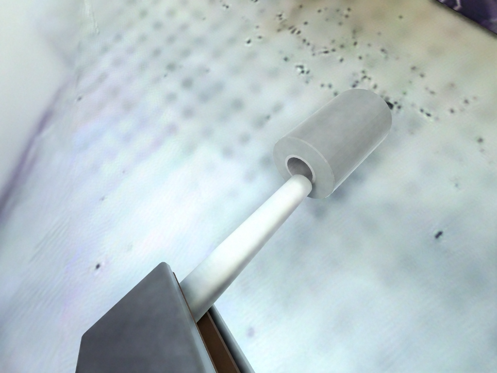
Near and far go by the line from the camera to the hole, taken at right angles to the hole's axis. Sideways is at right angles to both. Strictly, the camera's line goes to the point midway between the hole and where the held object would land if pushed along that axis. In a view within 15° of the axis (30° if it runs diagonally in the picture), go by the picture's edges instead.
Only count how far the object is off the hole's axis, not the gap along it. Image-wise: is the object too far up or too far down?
Too far down
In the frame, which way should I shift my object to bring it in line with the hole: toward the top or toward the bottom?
top
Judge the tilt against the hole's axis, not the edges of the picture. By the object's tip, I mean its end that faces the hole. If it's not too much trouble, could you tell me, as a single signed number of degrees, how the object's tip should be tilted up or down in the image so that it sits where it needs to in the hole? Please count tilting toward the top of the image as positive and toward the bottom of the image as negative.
-3°
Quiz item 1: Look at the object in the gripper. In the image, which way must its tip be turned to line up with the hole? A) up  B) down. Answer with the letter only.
B
